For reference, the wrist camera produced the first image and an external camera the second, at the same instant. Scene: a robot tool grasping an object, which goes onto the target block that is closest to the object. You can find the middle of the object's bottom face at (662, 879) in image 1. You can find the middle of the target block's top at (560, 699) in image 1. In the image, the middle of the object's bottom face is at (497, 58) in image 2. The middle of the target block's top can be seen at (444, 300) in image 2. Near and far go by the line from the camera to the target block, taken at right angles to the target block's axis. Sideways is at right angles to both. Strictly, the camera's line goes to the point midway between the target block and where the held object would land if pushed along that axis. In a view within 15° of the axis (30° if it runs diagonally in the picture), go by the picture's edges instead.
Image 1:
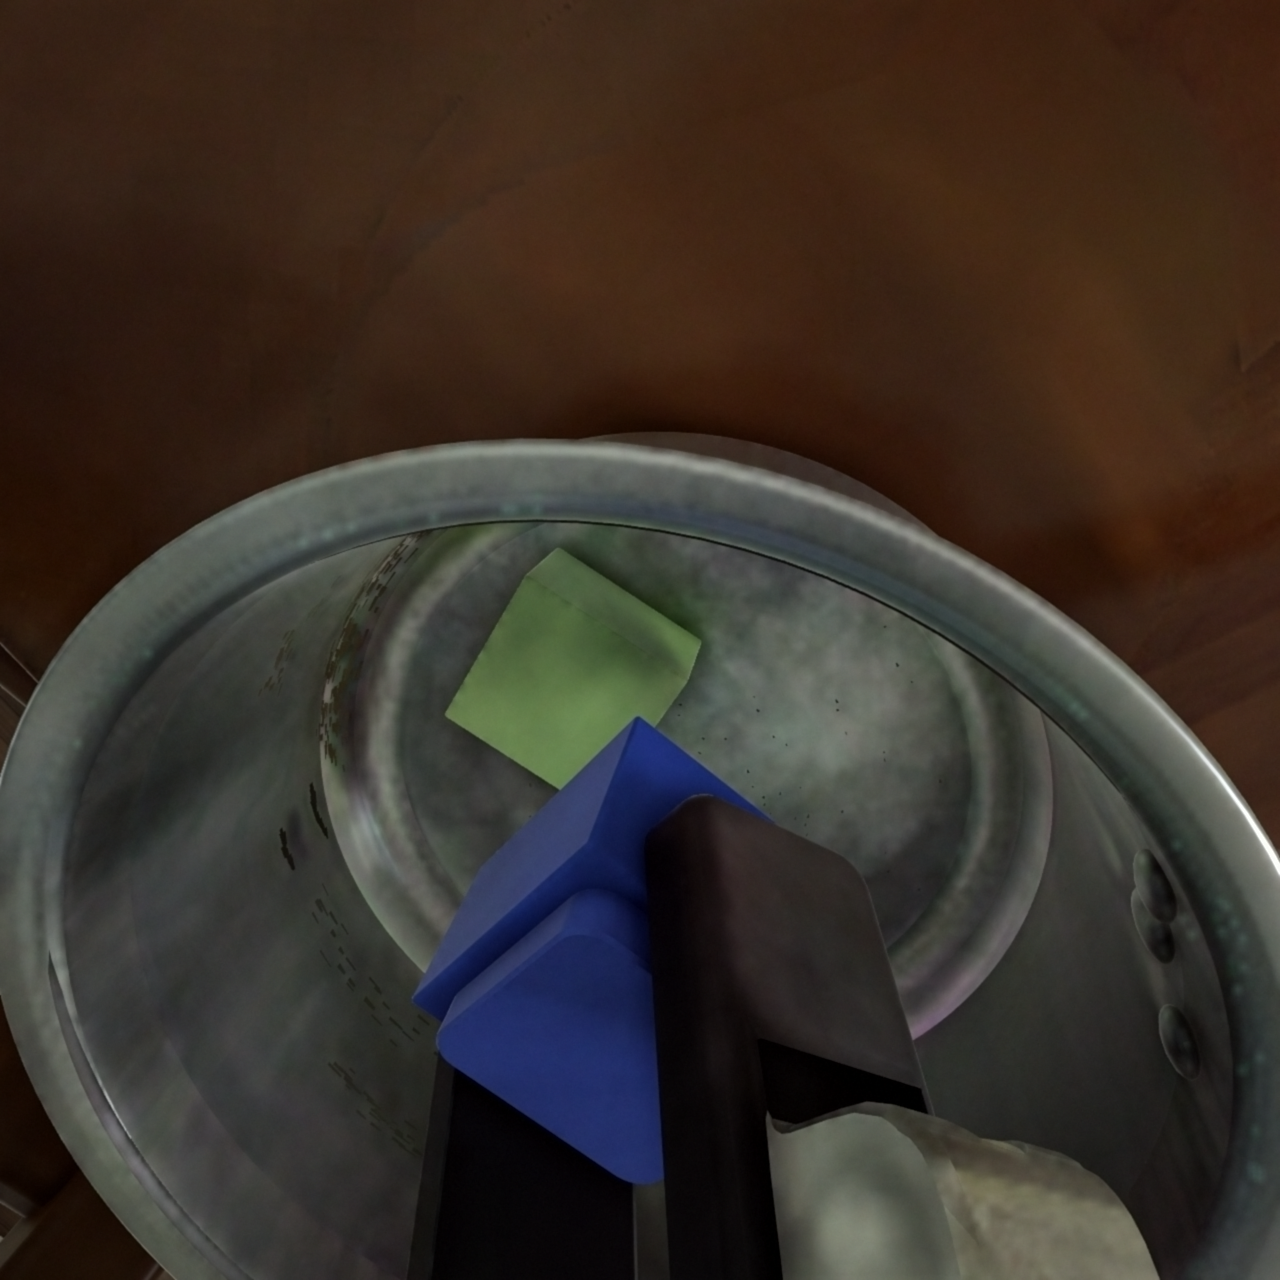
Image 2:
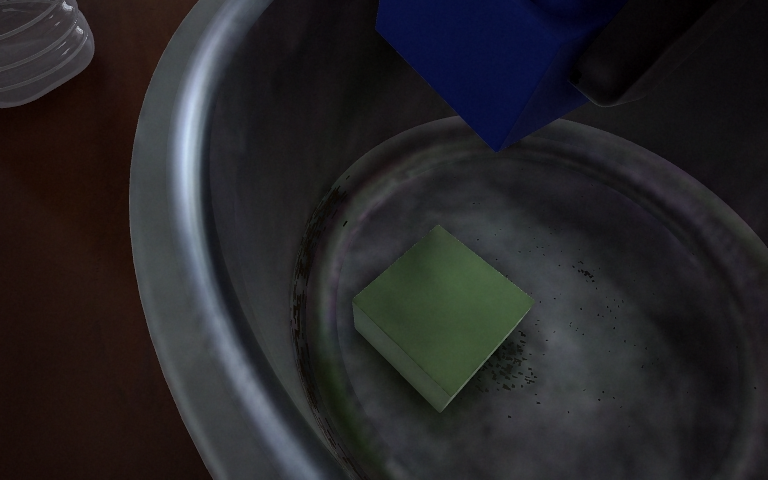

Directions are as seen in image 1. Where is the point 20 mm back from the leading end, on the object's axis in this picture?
(621, 1035)
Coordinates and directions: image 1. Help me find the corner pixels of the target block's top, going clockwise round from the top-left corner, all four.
(524, 573), (689, 680), (593, 813), (441, 716)
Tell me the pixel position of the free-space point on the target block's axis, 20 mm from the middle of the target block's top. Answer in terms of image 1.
(524, 755)
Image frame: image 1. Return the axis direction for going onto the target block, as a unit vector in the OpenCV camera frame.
[0.18, -0.35, 0.92]
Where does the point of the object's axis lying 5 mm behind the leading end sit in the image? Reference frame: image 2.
(509, 33)
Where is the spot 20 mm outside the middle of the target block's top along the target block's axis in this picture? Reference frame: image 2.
(459, 258)
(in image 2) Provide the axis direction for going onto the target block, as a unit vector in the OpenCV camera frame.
[-0.03, 0.54, 0.84]
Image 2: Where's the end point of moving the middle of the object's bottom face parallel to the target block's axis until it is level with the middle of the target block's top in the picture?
(452, 216)
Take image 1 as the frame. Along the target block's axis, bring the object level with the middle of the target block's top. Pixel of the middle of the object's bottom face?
(708, 701)
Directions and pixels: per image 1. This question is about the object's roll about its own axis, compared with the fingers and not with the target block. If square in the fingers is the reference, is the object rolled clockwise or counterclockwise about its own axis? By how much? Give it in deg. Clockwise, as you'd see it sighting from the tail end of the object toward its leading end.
clockwise, 1 degree
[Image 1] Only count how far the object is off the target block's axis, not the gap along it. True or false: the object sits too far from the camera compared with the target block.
False
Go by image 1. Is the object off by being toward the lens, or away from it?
Toward the lens, 11.0 mm.
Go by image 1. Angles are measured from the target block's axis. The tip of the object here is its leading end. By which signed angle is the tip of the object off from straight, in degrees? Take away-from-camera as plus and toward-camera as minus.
-8°
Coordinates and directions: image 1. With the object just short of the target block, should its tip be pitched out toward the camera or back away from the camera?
Back away from the camera
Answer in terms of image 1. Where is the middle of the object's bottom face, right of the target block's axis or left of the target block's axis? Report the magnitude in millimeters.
right, 22.6 mm
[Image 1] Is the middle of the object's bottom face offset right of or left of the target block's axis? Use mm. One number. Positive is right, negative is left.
22.6
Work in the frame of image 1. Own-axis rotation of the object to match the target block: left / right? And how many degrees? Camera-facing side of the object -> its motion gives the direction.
left, 8 degrees
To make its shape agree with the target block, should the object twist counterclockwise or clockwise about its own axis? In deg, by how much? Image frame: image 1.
counterclockwise, 8 degrees
